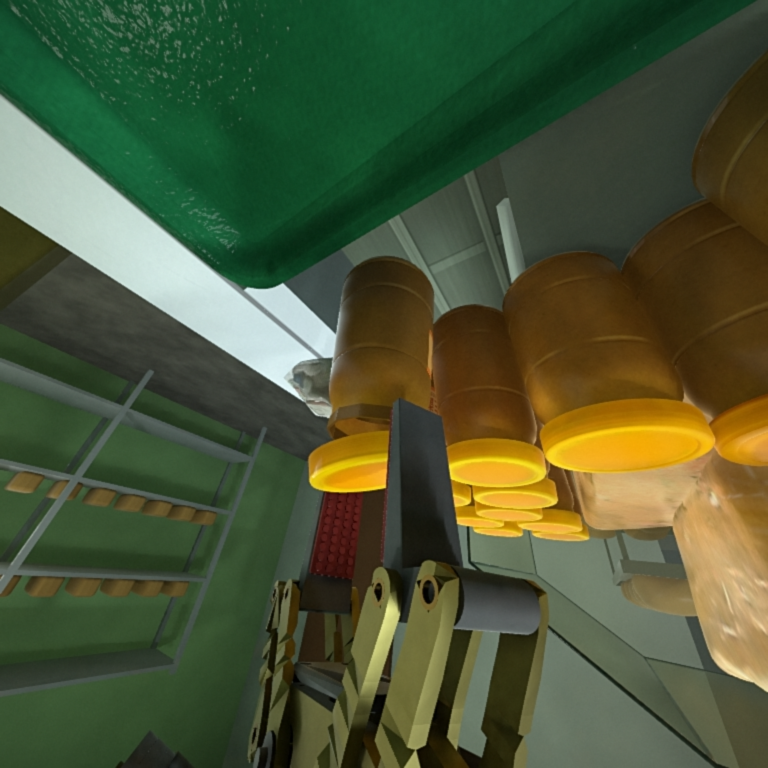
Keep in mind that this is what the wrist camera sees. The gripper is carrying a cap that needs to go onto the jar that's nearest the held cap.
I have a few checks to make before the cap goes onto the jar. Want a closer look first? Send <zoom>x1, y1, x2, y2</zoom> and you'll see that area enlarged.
<zoom>270, 330, 500, 560</zoom>
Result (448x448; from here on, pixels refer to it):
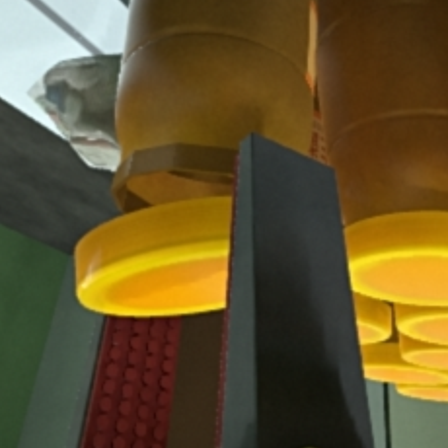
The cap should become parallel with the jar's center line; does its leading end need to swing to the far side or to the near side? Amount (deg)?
0°
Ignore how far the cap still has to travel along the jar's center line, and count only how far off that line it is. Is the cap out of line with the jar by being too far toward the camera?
Yes
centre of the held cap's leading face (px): (196, 243)
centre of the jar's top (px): (203, 210)
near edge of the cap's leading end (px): (203, 197)
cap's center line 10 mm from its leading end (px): (201, 283)
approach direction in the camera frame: [0.12, -0.83, 0.54]
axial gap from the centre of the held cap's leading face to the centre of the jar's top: 12.7 mm
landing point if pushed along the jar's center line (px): (203, 196)
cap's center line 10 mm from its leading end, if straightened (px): (190, 283)
